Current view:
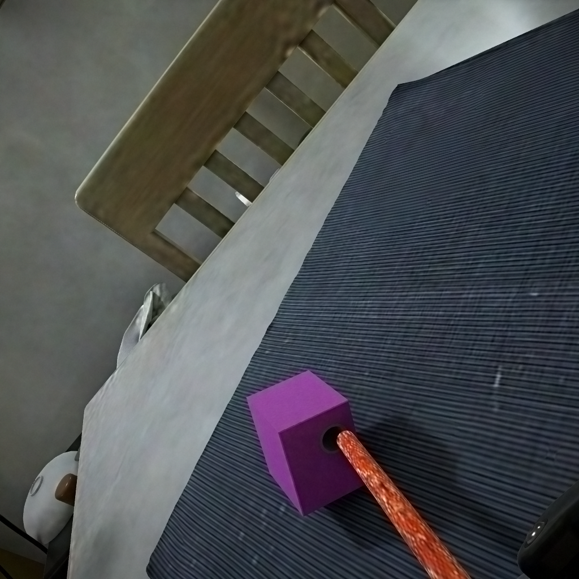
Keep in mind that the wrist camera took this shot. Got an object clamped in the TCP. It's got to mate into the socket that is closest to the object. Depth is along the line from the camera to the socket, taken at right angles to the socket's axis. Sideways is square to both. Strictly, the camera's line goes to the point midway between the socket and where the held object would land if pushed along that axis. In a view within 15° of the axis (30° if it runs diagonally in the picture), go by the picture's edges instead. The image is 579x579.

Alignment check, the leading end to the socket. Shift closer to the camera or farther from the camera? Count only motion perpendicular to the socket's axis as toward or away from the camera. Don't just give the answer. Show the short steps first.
Leading end at [345, 439], socket at [334, 438]
Gap along the axis ≈ 10.7 mm
Pushed straight in, it lands at [334, 429]
Its miss has a component of 5.3 px closer to the camera
Scale that way ≈ 1.73 px/mm
Offset = 5.3 / 1.73 = 3.1 mm
Final answer: Farther
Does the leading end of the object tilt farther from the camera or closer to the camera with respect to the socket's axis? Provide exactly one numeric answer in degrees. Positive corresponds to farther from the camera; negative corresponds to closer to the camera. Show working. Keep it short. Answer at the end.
If it were straight, the object would be seen about 38° from end-on
It's seen about 24° from end-on
Its back end leans 38 - 24 = 14° closer to the camera, so its leading end points farther from the camera
Final answer: +14
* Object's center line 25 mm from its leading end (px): [360, 459]
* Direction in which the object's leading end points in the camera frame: [-0.16, -0.09, 0.98]
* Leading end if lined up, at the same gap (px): [344, 448]
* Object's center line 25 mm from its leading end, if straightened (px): [373, 464]
